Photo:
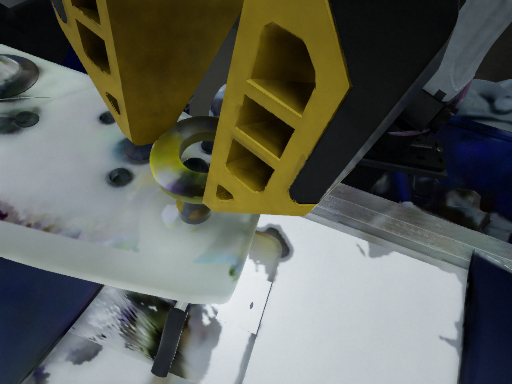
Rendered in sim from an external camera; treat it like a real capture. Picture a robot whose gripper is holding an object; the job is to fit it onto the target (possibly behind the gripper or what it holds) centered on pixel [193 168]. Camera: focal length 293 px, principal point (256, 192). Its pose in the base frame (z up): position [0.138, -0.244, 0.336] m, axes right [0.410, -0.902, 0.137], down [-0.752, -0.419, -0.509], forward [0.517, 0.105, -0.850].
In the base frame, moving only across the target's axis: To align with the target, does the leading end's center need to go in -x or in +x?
-x
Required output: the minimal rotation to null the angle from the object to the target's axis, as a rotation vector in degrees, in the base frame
[0, 1, 0]
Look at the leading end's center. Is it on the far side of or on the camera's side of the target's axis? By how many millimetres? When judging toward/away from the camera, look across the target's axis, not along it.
far side, 0.9 mm
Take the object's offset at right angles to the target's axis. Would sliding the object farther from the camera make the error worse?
Yes
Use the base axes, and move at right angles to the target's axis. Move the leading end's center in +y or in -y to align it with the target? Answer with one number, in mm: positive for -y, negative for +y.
-3.6
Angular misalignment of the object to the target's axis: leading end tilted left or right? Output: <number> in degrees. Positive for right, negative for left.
0
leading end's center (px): (207, 162)
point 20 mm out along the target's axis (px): (190, 128)
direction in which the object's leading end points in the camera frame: [-0.13, 0.50, 0.86]
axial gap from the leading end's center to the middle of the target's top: 2.3 mm
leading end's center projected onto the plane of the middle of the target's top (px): (207, 165)
